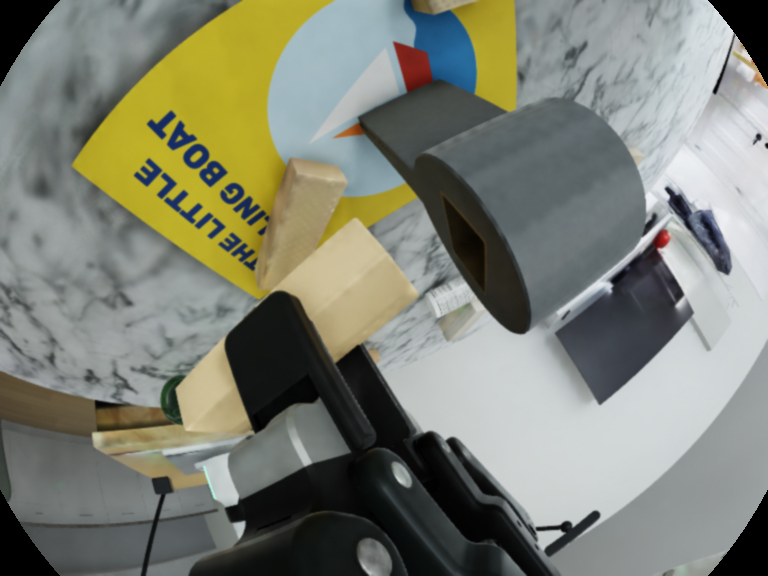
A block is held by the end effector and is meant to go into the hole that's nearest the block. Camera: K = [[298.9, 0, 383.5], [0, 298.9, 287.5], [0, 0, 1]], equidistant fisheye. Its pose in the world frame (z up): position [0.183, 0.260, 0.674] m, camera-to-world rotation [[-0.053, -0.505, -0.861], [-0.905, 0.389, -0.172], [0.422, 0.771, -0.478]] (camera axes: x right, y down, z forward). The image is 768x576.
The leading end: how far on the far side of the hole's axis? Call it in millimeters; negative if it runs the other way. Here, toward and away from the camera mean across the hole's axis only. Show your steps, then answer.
Leading end at (390, 258), hole at (466, 247)
Gap along the axis ≈ 19.6 mm
Pushed straight in, it lands at (456, 220)
Its miss has a component of 5.4 px nearer to the camera
Scale that way ≈ 0.94 px/mm
Offset = 5.4 / 0.94 = 5.7 mm
Answer: -5.7
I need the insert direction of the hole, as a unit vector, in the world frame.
[0.26, -0.97, 0.00]
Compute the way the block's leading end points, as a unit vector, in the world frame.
[0.33, -0.93, -0.14]
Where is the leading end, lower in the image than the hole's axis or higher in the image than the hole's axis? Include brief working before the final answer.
Leading end at (390, 258), hole at (466, 247)
Gap along the axis ≈ 19.6 mm
Pushed straight in, it lands at (456, 220)
Its miss has a component of 28.5 px toward the top of the picture
Scale that way ≈ 3.76 px/mm
Offset = 28.5 / 3.76 = 7.6 mm
Answer: Higher
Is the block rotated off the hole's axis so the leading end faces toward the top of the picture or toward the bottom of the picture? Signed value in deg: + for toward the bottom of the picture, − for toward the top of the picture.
-9
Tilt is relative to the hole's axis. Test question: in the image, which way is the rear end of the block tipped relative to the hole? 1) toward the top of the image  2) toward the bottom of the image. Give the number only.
2
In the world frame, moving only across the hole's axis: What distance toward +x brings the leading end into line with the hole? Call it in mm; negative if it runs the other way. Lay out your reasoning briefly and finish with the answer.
Move toward the bottom of the picture ≈ 7.6 mm, along [-0.48, -0.13, 0.87]
Move further from the camera ≈ 5.7 mm, along [-0.84, -0.23, -0.50]
x: 7.6 × -0.48 + 5.7 × -0.84 = -8.4 mm
Answer: -8.4
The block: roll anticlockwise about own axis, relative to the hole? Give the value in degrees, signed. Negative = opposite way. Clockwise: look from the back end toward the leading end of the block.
1
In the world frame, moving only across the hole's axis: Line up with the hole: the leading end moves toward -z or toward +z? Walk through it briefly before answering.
Move toward the bottom of the picture ≈ 7.6 mm, along [-0.48, -0.13, 0.87]
Move further from the camera ≈ 5.7 mm, along [-0.84, -0.23, -0.50]
z: 7.6 × 0.87 + 5.7 × -0.5 = 3.8 mm
Answer: +z
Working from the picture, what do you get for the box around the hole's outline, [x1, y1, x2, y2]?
[441, 193, 484, 293]
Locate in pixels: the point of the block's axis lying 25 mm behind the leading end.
(316, 320)
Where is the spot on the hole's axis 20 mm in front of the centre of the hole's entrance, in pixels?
(403, 284)
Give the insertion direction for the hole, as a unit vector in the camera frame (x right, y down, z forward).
[0.86, -0.51, -0.06]
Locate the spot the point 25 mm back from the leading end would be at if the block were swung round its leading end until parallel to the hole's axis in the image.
(308, 308)
